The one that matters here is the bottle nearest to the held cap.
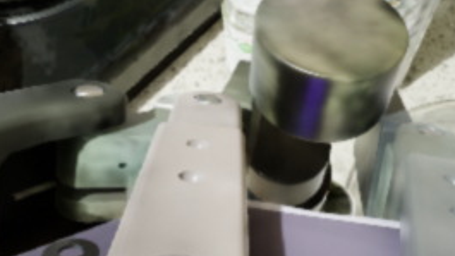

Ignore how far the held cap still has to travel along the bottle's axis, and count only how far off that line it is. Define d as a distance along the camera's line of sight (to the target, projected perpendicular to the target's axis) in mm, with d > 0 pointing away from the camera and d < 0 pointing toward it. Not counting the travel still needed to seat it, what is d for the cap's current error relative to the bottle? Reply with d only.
-4.9
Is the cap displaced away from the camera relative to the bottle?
No
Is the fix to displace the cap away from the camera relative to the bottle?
Yes
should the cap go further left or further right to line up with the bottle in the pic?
further left
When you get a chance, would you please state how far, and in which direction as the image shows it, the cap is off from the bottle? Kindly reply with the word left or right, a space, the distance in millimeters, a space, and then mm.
right 5.0 mm
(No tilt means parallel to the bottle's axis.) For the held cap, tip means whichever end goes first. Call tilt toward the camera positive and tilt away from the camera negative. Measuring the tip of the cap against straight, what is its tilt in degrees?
+12°
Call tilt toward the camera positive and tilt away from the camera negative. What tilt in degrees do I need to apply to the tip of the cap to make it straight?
-12°
